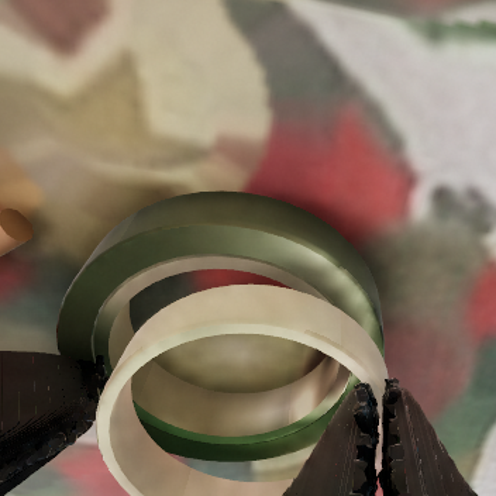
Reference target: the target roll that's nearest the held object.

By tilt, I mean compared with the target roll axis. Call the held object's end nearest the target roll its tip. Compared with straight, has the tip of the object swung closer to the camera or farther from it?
farther
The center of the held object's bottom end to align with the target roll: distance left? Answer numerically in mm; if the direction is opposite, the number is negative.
+6.8
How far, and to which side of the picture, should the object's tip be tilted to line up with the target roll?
1.5° to the left
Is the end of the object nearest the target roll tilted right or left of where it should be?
right
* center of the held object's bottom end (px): (257, 398)
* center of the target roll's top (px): (228, 361)
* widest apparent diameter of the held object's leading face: 272 px
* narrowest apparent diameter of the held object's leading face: 205 px
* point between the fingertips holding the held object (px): (379, 411)
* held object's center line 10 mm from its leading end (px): (250, 439)
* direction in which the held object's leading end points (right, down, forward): [-0.09, -0.45, 0.89]
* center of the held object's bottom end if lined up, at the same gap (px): (220, 395)
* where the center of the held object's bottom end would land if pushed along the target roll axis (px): (263, 364)
